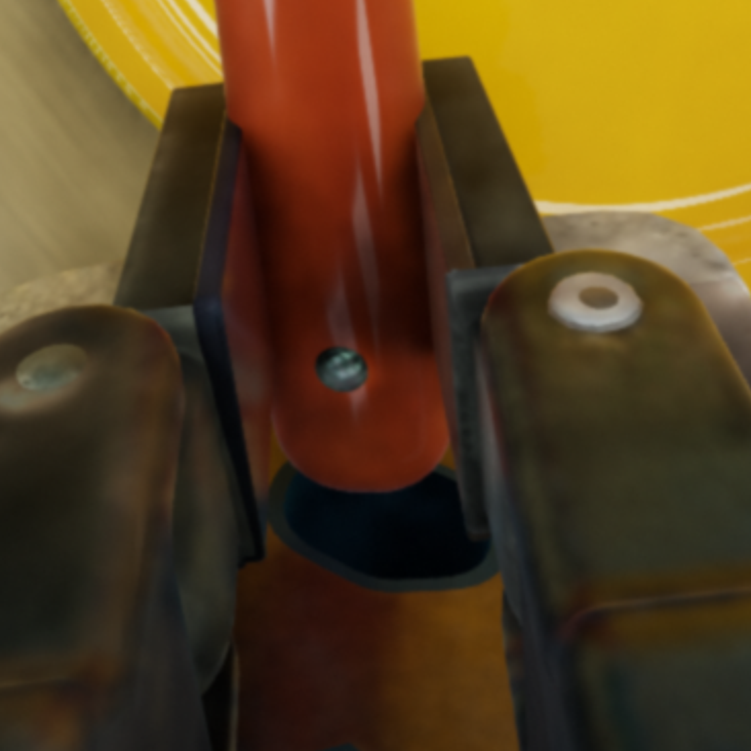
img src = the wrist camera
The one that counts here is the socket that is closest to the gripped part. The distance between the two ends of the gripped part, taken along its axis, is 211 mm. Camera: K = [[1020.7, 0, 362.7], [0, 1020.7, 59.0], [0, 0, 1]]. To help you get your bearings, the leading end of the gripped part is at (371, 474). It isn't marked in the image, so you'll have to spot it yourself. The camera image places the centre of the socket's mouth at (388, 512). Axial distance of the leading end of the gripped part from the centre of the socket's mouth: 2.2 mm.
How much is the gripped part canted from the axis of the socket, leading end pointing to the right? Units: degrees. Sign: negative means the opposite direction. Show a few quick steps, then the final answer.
Leading end at (371, 474)
30 mm back along its center line: (336, 197)
If it were straight, that would be at (414, 192)
The difference has a component of 75.4 px to the left
At about 11.32 px/mm, that's 75.4 / 11.32 = 6.7 mm
Its tail end leans asin(6.7 / 30) = 13° that way, so its leading end points to the right
So: 13
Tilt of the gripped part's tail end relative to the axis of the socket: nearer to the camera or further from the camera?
nearer
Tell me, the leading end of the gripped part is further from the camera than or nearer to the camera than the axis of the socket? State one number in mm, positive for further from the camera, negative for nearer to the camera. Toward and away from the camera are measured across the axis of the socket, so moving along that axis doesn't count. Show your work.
Leading end at (371, 474), socket at (388, 512)
Gap along the axis ≈ 2.2 mm
Pushed straight in, it lands at (368, 493)
Its miss has a component of 14.7 px further from the camera
Scale that way ≈ 7.15 px/mm
Offset = 14.7 / 7.15 = 2.1 mm
So: 2.1
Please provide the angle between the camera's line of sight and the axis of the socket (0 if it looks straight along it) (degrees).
50
